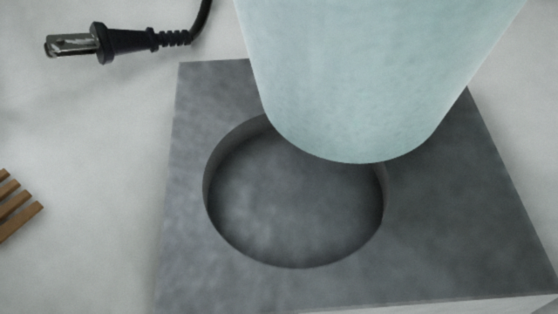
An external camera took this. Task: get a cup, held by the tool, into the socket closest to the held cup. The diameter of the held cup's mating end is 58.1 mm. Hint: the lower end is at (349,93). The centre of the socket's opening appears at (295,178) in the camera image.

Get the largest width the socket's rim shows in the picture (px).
188
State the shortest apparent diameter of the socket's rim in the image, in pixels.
158
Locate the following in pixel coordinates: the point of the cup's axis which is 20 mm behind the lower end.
(358,42)
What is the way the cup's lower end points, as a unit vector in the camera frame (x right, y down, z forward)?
[0.02, 0.58, 0.82]
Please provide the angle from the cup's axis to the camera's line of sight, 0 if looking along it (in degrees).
44
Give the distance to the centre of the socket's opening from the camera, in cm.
13.4 cm
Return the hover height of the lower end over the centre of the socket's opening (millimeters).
18
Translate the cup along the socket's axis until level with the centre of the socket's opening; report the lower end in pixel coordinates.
(343,129)
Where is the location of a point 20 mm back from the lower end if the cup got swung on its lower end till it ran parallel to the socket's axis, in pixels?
(359,41)
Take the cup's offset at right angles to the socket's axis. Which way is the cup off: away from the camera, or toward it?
away
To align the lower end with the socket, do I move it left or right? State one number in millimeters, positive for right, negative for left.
-14
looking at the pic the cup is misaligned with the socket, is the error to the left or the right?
to the right
